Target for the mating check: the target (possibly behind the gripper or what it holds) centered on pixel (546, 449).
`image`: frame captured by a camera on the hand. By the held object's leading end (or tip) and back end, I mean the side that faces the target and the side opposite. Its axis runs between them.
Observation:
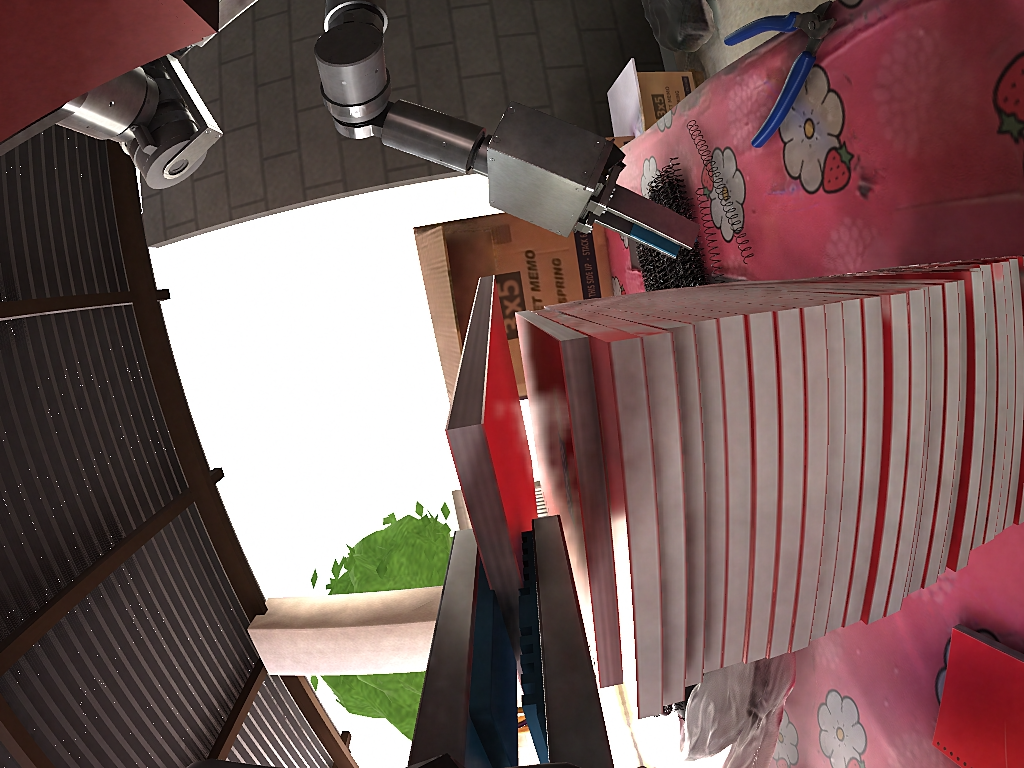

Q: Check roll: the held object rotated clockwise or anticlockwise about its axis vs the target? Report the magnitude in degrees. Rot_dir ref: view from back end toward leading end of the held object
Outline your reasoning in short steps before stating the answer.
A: Across its leading end, its midline runs from (491, 315) to (542, 557)
Matched to the target, that would run from (492, 311) to (543, 571)
So it's rolled about 11° clockwise
Final answer: clockwise, 11 degrees

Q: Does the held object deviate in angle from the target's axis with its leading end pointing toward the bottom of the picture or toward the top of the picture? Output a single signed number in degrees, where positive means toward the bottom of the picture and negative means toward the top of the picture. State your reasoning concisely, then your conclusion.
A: Leading end at (519, 451)
10 mm back along its center line: (485, 457)
If it were straight, that would be at (485, 457)
The difference has a component of 0.5 px toward the bottom of the picture
At about 3.51 px/mm, that's 0.5 / 3.51 = 0.1 mm
Its back end leans asin(0.1 / 10) = 1° that way, so its leading end points toward the top of the picture
Final answer: -1

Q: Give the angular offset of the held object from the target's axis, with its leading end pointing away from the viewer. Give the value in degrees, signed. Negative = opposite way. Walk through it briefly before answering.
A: If it were straight, the held object would be seen about 89° from end-on
It's seen about 93° from end-on
Its back end leans 93 - 89 = 4° away from the viewer, so its leading end points toward the viewer
Final answer: -4

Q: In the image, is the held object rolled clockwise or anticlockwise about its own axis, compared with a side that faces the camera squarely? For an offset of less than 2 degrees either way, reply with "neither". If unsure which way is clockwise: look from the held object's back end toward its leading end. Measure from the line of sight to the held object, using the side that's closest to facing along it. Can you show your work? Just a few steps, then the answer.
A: Across its leading end, its midline runs from (491, 315) to (542, 557)
Square to the camera, that would run from (495, 315) to (544, 587)
So it's rolled about 28° clockwise
Final answer: clockwise
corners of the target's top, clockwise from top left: (514, 311), (558, 339), (599, 691), (541, 492)
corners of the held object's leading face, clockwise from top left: (494, 275), (531, 460), (559, 727), (483, 423)
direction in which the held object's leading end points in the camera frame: [0.98, -0.18, -0.05]
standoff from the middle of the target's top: 8.5 mm
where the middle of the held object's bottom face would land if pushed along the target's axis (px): (549, 446)
